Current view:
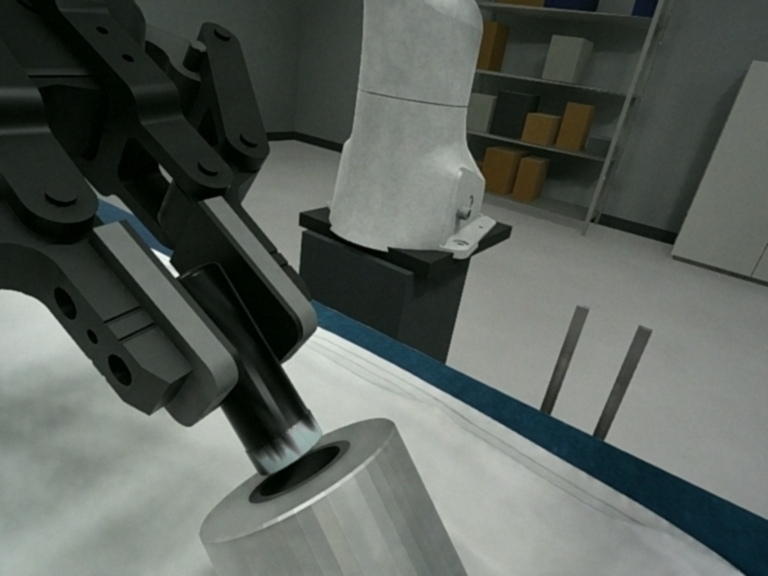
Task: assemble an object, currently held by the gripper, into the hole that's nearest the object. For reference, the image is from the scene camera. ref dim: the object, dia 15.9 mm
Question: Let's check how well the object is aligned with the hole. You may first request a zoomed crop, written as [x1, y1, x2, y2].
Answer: [180, 176, 580, 576]
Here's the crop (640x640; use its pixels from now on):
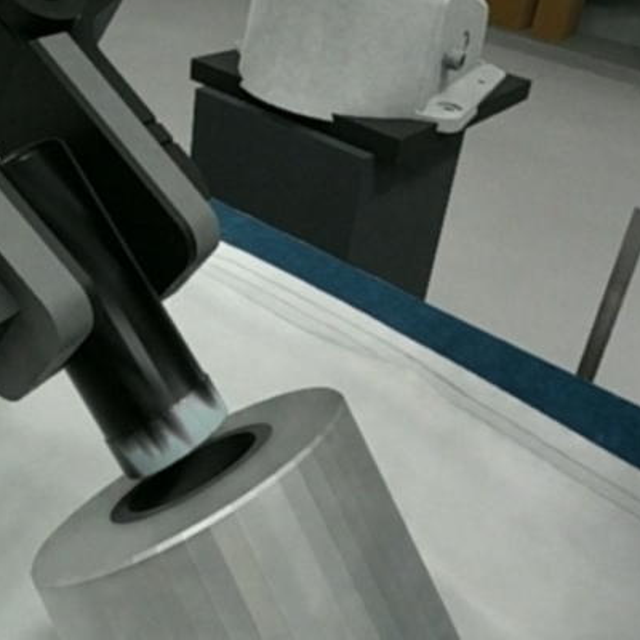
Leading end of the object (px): (178, 442)
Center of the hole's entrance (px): (192, 469)
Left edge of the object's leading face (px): (126, 477)
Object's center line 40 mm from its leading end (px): (27, 190)
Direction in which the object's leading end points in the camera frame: [0.49, 0.87, 0.06]

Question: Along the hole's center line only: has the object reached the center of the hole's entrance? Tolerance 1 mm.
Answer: No
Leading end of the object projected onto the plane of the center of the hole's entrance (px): (191, 469)
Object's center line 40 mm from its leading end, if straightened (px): (52, 180)
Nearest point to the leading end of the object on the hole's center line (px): (179, 442)

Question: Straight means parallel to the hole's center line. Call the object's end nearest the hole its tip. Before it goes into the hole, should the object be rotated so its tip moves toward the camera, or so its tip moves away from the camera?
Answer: It should be rotated so its tip moves toward the camera.

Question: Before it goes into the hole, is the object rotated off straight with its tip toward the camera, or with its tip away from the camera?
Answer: It's rotated with its tip away from the camera.

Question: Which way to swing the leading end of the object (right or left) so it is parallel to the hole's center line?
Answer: Left

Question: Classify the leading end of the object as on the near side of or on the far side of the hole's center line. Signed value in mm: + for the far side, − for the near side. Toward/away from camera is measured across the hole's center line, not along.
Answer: 0.5
